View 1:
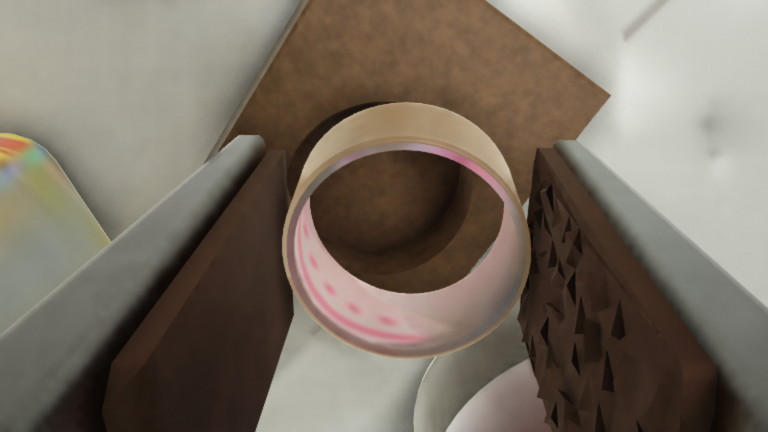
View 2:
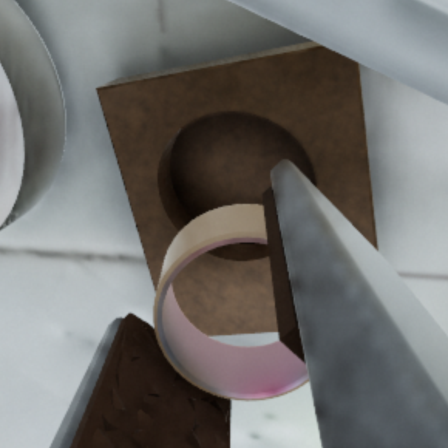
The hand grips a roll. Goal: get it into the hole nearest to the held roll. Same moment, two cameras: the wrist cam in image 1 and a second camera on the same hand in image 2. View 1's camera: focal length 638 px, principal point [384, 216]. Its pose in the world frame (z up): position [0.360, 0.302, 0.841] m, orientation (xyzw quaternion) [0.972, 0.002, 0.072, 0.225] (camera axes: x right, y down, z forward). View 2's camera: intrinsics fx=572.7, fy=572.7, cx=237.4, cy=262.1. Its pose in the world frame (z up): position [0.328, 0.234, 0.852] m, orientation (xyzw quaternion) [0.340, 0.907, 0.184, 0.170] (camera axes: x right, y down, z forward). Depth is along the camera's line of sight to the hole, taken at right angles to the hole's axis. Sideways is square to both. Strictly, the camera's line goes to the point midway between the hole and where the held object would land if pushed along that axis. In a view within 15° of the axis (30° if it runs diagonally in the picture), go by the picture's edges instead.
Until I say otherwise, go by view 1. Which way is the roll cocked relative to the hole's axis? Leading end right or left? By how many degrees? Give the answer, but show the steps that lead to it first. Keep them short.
Leading end at [405, 209]
10 mm back along its center line: [404, 238]
If it were straight, that would be at [417, 241]
The difference has a component of 11.7 px left
At about 7.53 px/mm, that's 11.7 / 7.53 = 1.6 mm
Its tail end leans asin(1.6 / 10) = 9° that way, so its leading end points right
So: Right, 9 degrees
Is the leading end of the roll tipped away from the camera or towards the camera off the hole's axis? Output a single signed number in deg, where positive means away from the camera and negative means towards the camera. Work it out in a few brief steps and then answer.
Leading end at [405, 209]
10 mm back along its center line: [404, 238]
If it were straight, that would be at [417, 241]
The difference has a component of 7.0 px towards the camera
At about 6.52 px/mm, that's 7.0 / 6.52 = 1.1 mm
Its tail end leans asin(1.1 / 10) = 6° that way, so its leading end points away from the camera
So: 6
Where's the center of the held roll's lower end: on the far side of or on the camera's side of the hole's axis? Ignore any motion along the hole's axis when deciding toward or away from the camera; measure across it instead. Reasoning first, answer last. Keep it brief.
View 1: leading end at [405, 209], hole at [380, 194]
View 2: leading end at [247, 280], hole at [235, 188]
Let g be the gap along the axis, d the offset away from view 1's camera, and s the offset to the right in view 1
s ≈ 3.1 mm
In view 1 it looks 3.2 mm out along the axis: 0.43 g + 0.9 d - 0.03 s = 3.2
In view 2 it looks 10.4 mm across the axis (right is positive): -1.0 d + 0.02 s = 10.4
Solving: g = 29.3 mm, d = -10.3 mm
So: Camera's side
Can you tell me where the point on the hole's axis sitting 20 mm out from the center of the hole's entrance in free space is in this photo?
[396, 243]
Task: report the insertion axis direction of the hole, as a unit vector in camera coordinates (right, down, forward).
[-0.14, -0.44, 0.89]
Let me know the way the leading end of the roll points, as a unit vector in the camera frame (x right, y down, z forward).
[0.04, -0.39, 0.92]
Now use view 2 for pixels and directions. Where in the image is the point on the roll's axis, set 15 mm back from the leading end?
[247, 316]
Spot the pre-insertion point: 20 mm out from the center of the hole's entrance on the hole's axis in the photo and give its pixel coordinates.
[216, 221]
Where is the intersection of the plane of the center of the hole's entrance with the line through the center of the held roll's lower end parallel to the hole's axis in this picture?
[268, 220]
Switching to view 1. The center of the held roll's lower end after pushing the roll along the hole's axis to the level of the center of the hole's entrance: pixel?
[378, 142]
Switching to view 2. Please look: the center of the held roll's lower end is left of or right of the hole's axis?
Right
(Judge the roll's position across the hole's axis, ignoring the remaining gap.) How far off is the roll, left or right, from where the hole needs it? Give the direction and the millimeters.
10.1 mm right
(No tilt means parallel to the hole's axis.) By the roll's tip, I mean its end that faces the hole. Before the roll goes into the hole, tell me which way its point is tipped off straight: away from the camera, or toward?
Away
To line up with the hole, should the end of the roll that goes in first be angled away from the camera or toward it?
toward
